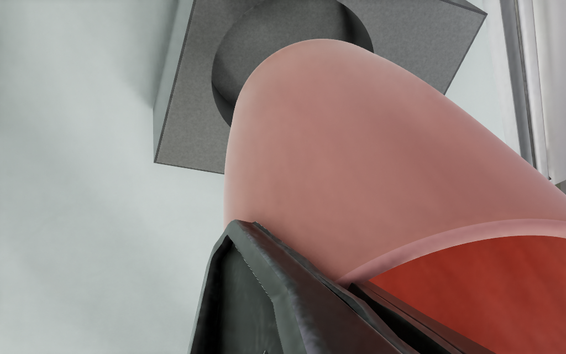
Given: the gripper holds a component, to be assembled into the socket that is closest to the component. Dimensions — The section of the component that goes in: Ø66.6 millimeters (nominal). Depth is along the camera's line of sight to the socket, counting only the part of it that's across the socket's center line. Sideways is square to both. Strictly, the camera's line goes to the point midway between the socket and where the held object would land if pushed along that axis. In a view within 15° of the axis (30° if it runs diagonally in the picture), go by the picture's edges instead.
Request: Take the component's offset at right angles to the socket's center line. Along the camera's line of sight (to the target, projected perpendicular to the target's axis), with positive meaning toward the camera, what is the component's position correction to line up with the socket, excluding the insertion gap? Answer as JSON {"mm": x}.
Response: {"mm": -11}
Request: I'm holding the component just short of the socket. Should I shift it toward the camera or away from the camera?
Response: I should shift it away from the camera.
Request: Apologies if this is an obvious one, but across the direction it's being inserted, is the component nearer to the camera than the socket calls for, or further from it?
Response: nearer
